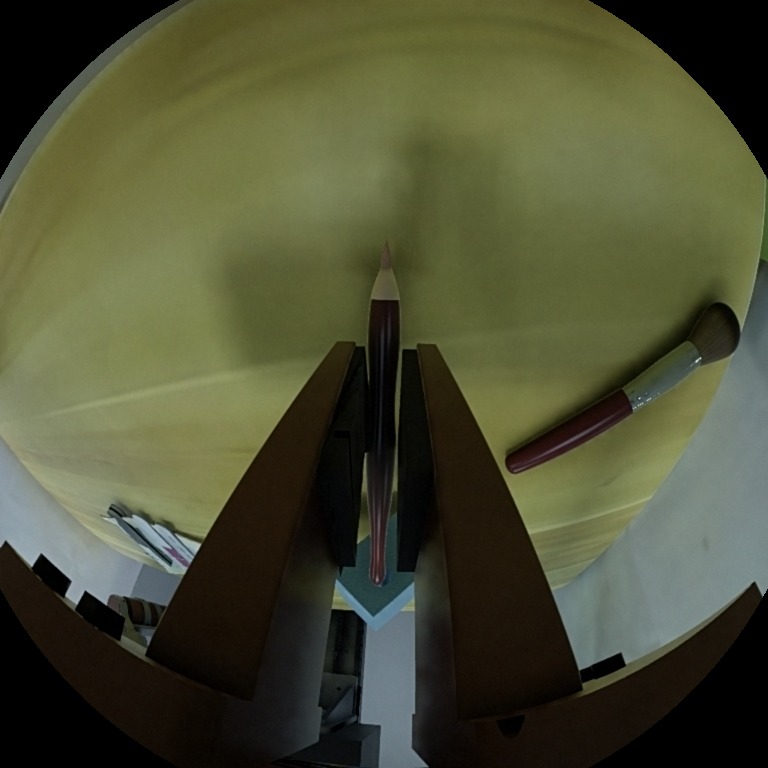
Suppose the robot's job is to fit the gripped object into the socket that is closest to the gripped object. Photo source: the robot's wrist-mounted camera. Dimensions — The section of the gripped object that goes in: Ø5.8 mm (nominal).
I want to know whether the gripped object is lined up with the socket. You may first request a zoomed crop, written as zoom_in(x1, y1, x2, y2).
zoom_in(320, 510, 450, 640)
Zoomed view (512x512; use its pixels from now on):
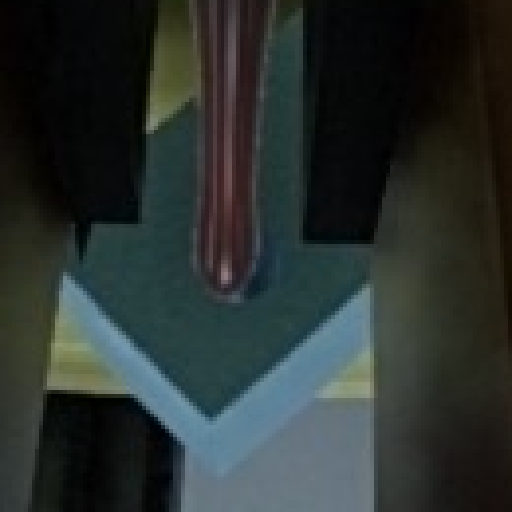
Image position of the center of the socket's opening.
(235, 261)
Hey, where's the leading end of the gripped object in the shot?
(224, 297)
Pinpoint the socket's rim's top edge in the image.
(236, 222)
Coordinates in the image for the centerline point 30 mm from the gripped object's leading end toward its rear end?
(230, 92)
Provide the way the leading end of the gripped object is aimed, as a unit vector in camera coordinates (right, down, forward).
[-0.03, 0.95, 0.31]
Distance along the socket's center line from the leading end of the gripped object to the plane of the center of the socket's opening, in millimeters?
17.8 mm
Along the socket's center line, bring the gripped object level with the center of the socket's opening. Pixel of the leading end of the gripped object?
(226, 336)
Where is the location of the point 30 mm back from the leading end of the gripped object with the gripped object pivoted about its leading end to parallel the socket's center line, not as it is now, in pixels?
(220, 199)
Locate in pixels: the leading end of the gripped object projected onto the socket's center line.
(235, 213)
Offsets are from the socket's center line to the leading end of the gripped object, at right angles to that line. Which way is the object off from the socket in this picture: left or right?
left
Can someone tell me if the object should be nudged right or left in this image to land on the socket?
It should be nudged right.
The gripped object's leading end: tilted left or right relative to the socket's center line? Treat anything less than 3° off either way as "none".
none
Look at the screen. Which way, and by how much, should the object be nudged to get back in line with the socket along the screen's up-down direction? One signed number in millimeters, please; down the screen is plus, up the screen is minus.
-9.0 mm
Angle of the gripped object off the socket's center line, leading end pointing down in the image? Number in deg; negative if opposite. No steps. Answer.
+19.1
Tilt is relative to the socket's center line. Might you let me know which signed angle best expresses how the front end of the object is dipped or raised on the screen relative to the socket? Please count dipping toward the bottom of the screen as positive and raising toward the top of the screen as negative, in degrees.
+19.1°
